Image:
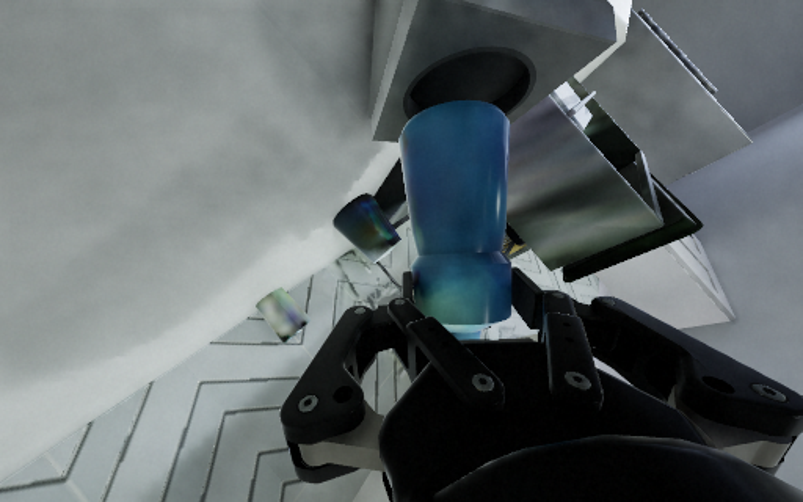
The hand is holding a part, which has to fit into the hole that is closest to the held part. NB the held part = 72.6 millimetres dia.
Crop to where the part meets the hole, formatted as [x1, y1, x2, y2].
[230, 0, 630, 400]
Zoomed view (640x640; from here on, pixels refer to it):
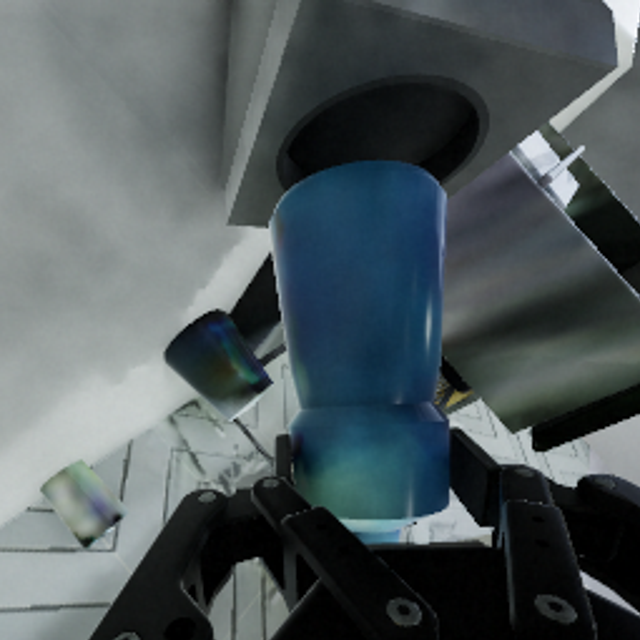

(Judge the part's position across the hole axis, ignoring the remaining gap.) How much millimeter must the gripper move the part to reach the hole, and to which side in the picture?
10 mm to the right

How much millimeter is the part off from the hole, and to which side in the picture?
10 mm to the left

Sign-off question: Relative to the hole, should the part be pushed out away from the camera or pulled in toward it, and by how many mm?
In toward the camera, 9 mm

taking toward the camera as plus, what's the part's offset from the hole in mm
-9 mm
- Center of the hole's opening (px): (376,160)
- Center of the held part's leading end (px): (353,210)
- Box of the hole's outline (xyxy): [284, 82, 479, 209]
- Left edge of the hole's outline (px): (286,180)
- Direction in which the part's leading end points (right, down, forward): [-0.05, -1.00, 0.03]
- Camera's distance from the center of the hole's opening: 18.8 cm
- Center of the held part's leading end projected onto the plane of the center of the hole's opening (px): (351,178)
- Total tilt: 1°
